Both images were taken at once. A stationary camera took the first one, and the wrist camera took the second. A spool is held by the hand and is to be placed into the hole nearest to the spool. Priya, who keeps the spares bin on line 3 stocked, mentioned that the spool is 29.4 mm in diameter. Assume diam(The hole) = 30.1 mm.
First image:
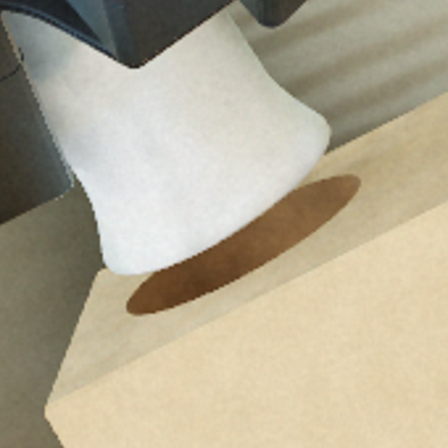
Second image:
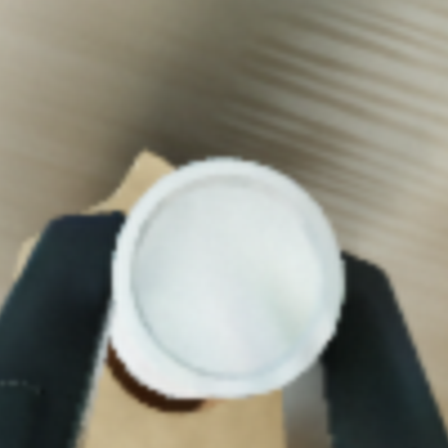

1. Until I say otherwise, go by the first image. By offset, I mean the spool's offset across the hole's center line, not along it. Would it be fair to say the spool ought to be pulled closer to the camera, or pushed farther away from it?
pulled
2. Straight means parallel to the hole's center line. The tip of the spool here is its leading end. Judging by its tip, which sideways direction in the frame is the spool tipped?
Right
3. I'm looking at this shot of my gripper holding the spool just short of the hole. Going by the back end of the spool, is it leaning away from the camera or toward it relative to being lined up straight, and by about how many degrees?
Toward the camera, 5°
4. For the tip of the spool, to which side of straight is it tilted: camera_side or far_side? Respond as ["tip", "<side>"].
["tip", "far_side"]
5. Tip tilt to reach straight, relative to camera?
5° toward the camera.
